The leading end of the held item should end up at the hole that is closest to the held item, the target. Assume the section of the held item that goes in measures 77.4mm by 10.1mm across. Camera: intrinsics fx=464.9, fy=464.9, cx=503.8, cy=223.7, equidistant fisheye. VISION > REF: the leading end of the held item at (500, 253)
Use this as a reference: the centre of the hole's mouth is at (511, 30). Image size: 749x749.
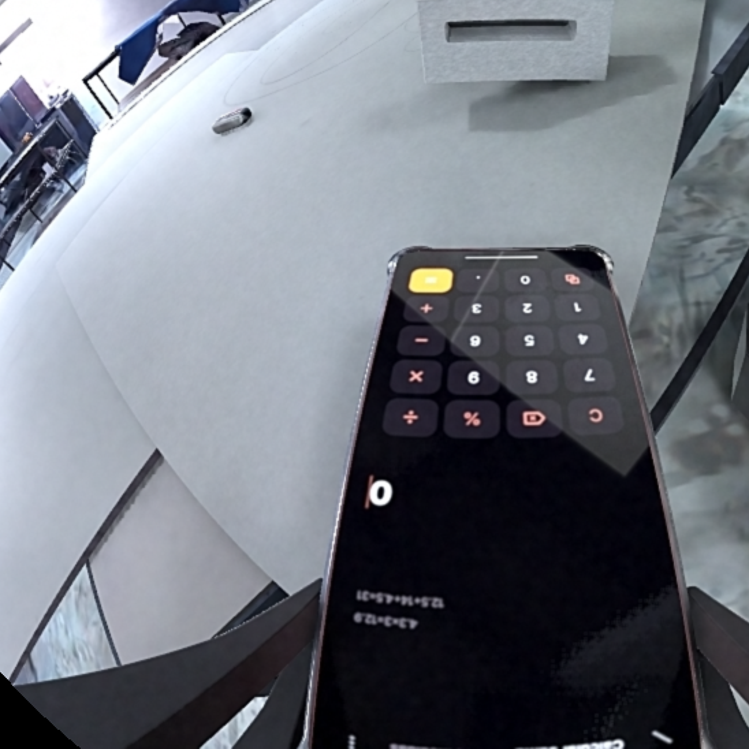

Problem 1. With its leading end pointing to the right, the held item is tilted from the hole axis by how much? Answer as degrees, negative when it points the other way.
+1
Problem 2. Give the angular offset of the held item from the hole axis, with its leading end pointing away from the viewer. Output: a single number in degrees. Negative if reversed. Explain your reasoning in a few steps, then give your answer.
If it were straight, the held item would be seen about 49° from end-on
It's seen about 39° from end-on
Its back end leans 49 - 39 = 10° toward the viewer, so its leading end points away from the viewer
Final answer: +10
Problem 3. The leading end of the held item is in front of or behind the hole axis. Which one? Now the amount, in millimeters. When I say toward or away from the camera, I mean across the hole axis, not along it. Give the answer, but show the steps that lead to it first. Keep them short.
Leading end at (500, 253), hole at (511, 30)
Gap along the axis ≈ 164.9 mm
Pushed straight in, it lands at (489, 56)
Its miss has a component of 24.0 px away from the viewer
Scale that way ≈ 1.44 px/mm
Offset = 24.0 / 1.44 = 16.7 mm
Final answer: Behind, 16.7 mm
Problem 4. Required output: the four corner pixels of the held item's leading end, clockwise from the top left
(405, 243), (595, 242), (592, 263), (409, 264)
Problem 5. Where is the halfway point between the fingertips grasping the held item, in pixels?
(506, 615)
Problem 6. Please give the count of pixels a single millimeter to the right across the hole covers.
1.6
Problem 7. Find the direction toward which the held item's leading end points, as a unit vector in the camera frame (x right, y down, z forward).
[-0.01, -0.57, 0.82]
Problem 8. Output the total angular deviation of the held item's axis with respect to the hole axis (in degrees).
10 degrees
